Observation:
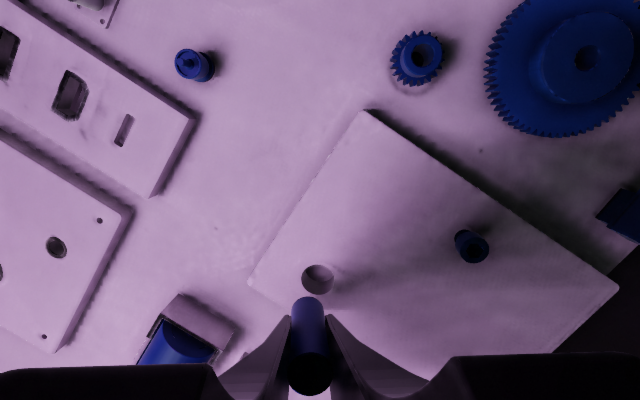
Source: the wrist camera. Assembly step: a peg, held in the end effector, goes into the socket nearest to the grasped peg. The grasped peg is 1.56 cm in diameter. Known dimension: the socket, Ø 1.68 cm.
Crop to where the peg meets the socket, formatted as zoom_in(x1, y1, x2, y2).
zoom_in(180, 180, 400, 400)
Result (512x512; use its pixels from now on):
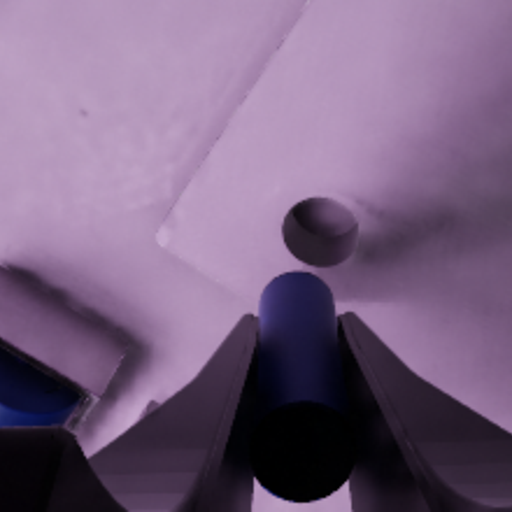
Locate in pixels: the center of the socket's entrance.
[320, 232]
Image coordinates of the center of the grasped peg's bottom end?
[296, 306]
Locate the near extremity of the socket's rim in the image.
[327, 198]
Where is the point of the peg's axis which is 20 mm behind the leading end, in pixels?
[298, 354]
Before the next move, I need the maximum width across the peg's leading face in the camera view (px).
76
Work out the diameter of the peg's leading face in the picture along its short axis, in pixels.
72
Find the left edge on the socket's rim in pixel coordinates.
[282, 224]
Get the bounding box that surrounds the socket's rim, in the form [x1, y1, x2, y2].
[282, 197, 359, 266]
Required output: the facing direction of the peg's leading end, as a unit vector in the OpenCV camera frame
[-0.06, -0.10, 0.99]
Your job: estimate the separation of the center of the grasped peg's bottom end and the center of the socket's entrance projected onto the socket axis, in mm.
15.2
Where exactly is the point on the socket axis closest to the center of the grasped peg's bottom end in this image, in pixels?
[313, 269]
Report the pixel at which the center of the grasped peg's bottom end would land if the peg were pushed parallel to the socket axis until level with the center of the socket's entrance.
[304, 267]
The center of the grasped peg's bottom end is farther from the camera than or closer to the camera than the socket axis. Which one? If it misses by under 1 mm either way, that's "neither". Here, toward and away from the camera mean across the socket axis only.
Farther
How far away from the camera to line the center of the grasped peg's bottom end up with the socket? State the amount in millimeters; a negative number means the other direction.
-9.2
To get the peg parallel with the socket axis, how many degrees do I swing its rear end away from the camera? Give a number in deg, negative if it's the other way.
11
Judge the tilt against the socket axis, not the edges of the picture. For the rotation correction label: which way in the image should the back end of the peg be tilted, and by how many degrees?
Left, 6°
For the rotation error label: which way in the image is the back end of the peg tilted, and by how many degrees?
Right, 6°
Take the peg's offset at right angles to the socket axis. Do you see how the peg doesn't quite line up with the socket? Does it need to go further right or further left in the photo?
It needs to go further right.
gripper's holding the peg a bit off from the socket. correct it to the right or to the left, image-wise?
to the right
